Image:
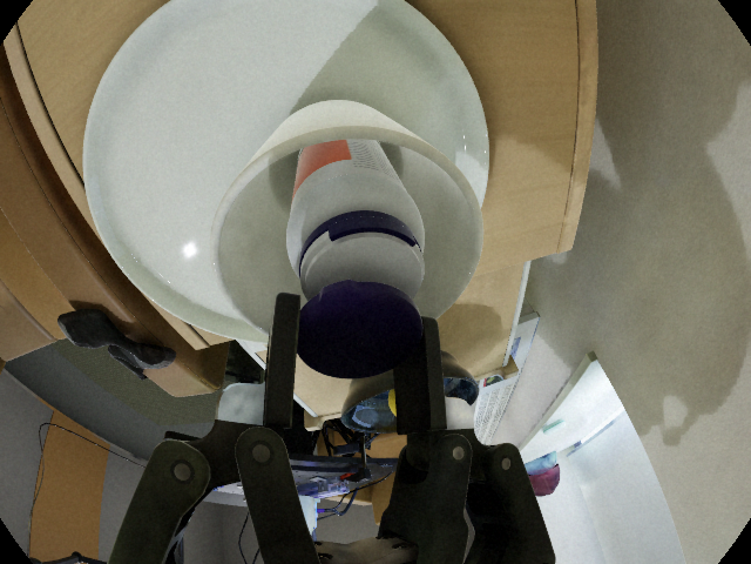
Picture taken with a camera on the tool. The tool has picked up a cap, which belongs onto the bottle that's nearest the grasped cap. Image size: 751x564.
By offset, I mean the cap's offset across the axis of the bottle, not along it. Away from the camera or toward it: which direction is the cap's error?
Away from the camera.
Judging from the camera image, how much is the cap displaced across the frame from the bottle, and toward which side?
4 mm toward the left
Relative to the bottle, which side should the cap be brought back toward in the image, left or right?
Right
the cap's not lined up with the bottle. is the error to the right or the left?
to the left
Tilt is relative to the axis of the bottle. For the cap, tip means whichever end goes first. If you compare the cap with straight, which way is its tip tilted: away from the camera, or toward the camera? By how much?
Away from the camera, 5 degrees
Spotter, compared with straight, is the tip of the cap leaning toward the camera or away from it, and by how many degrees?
Away from the camera, 5°
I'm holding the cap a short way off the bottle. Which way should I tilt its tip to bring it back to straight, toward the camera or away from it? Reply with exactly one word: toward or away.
toward
